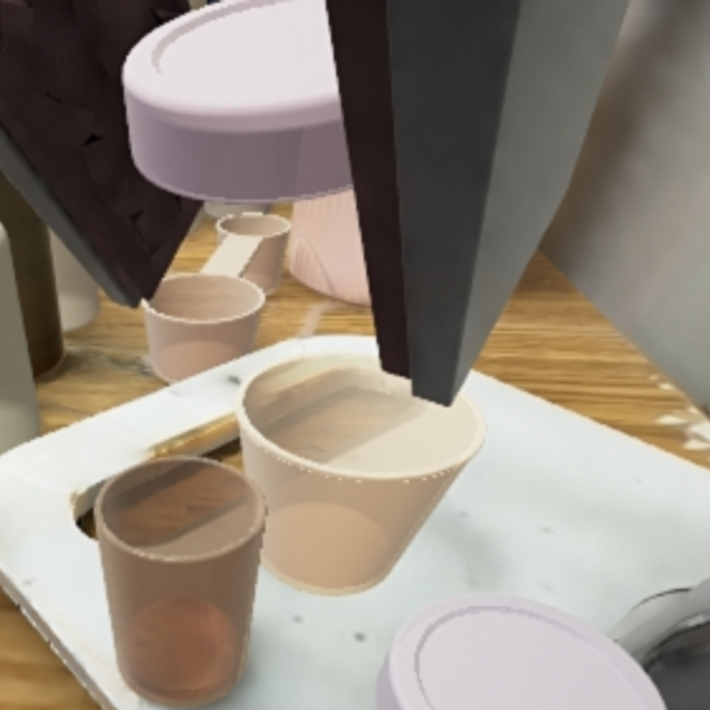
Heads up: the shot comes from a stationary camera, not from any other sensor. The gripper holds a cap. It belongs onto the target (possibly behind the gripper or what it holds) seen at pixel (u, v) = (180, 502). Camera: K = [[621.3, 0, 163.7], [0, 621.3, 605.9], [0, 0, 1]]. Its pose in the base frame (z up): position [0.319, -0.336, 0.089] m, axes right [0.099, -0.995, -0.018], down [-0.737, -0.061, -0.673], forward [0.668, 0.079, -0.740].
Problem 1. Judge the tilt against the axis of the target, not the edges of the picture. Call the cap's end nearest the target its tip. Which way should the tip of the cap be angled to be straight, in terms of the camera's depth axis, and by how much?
Toward the camera, 10°
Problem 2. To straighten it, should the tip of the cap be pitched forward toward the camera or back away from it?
The tip should be pitched forward toward the camera.
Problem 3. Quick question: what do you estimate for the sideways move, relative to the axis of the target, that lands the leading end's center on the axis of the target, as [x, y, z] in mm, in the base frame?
[0.8, 8.0, 0.0]
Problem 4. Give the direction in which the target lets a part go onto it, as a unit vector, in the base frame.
[0.00, 0.00, -1.00]
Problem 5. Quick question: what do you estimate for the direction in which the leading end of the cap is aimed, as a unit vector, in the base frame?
[0.17, -0.10, -0.98]
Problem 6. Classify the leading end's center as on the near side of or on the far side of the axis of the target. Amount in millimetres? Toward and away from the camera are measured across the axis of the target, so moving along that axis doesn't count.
0.9 mm to the near side
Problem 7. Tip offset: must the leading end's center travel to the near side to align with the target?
No
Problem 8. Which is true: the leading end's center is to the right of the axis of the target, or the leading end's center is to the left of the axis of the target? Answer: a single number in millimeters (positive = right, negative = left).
8.0
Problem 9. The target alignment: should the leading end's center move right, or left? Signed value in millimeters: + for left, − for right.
8.0
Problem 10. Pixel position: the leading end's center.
(282, 130)
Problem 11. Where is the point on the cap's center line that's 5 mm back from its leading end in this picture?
(284, 47)
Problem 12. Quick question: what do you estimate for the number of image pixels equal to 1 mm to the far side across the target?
5.1
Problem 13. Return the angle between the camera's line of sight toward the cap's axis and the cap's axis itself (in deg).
70
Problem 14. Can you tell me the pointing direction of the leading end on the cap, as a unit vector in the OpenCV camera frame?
[0.13, 0.54, 0.83]
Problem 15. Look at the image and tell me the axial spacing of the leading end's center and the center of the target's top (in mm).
37.5
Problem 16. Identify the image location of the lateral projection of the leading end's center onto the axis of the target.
(180, 128)
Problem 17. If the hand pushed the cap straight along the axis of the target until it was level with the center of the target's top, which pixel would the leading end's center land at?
(244, 510)
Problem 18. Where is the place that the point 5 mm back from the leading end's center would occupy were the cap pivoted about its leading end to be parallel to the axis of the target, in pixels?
(290, 44)
